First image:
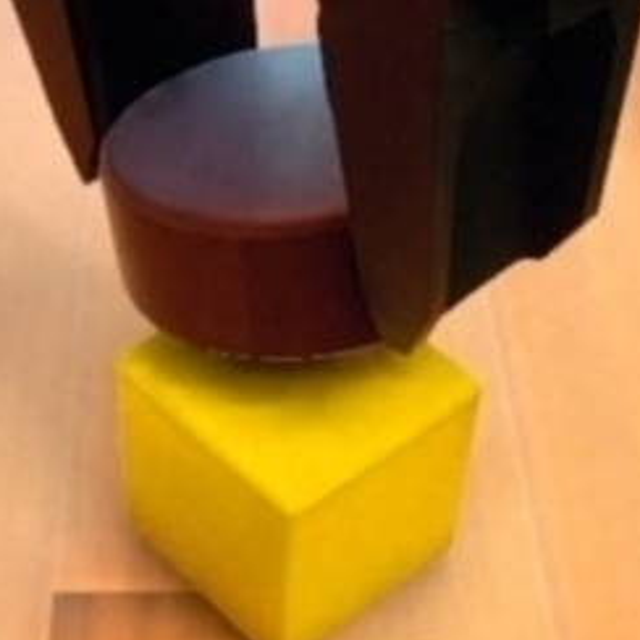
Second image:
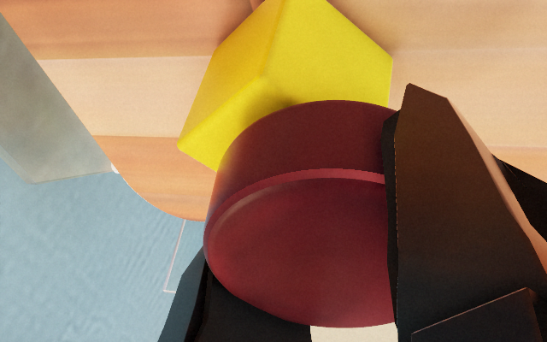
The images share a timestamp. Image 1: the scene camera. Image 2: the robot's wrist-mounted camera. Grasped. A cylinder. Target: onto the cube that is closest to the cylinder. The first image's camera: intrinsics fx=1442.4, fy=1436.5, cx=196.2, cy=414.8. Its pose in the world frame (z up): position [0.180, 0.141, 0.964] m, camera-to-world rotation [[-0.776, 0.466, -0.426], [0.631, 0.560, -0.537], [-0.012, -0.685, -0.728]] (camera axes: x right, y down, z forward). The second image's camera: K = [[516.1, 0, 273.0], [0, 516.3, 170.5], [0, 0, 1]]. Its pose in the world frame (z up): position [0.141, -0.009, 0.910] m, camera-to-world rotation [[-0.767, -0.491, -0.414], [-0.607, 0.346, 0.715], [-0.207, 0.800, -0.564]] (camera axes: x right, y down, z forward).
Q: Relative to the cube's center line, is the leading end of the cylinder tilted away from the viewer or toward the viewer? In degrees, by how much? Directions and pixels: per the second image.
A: Away, 10°
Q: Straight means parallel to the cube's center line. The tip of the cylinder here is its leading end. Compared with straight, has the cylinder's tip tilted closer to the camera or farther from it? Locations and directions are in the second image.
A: Farther from the camera.
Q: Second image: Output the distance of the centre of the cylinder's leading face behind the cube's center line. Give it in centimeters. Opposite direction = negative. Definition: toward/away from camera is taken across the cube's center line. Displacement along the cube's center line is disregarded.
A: -0.22
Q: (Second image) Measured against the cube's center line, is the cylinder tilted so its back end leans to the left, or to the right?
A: Right
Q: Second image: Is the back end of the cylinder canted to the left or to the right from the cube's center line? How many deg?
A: Right, 6°
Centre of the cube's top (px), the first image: (297, 367)
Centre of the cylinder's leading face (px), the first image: (307, 254)
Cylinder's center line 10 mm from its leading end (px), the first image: (299, 177)
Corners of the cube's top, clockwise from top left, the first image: (110, 354), (305, 246), (488, 381), (287, 512)
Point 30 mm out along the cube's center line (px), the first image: (309, 142)
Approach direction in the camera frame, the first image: [0.01, 0.69, 0.73]
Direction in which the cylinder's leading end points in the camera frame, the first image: [0.14, 0.77, 0.62]
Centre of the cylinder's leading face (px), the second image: (334, 189)
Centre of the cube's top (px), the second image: (273, 157)
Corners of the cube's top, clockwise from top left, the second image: (172, 147), (259, 77), (383, 167), (282, 214)
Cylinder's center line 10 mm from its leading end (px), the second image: (334, 233)
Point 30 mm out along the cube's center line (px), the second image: (233, 306)
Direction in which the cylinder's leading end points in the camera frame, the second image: [0.10, -0.71, 0.69]
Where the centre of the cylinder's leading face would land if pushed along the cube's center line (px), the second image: (339, 164)
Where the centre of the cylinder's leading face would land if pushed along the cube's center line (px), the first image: (305, 291)
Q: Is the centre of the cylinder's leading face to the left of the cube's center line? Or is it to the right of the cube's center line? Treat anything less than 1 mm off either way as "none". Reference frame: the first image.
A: none
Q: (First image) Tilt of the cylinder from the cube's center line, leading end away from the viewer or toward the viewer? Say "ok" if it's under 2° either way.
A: Toward
